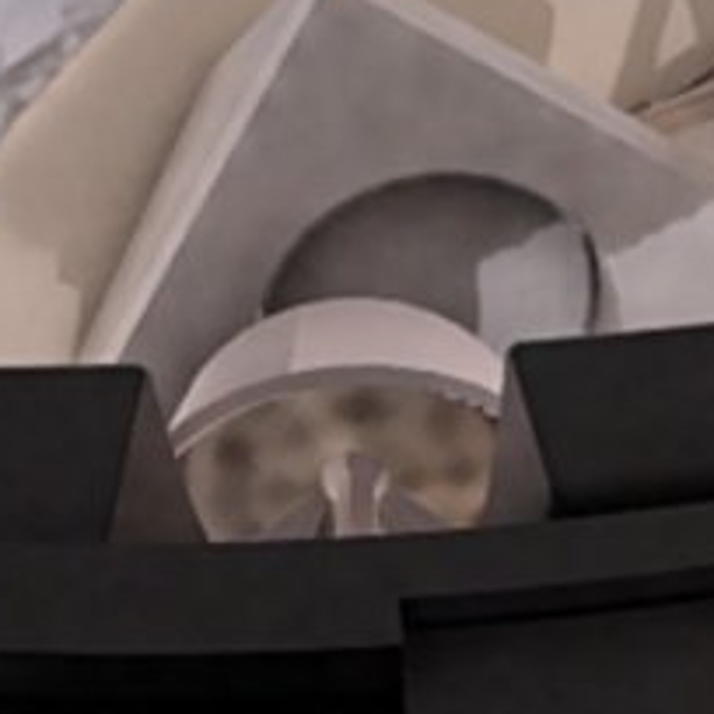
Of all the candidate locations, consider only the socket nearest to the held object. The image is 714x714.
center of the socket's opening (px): (440, 347)
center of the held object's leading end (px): (353, 463)
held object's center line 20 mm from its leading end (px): (357, 533)
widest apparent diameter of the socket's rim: 367 px
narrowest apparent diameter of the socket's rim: 324 px
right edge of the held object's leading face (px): (534, 439)
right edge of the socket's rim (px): (622, 321)
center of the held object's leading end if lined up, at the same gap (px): (452, 403)
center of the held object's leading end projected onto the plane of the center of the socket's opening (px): (351, 403)
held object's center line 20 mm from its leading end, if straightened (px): (357, 537)
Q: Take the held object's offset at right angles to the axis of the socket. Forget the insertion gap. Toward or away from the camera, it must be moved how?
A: Toward the camera
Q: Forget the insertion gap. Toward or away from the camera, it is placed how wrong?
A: Too far away from the camera
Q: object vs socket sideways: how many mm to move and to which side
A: 16.0 mm, right
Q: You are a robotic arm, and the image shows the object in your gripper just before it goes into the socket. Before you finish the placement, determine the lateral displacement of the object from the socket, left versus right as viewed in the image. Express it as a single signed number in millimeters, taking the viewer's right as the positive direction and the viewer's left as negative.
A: -16.0 mm
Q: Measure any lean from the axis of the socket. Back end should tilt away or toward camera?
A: away
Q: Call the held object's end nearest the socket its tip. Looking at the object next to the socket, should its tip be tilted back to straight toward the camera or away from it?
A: Its tip should be tilted back toward the camera.
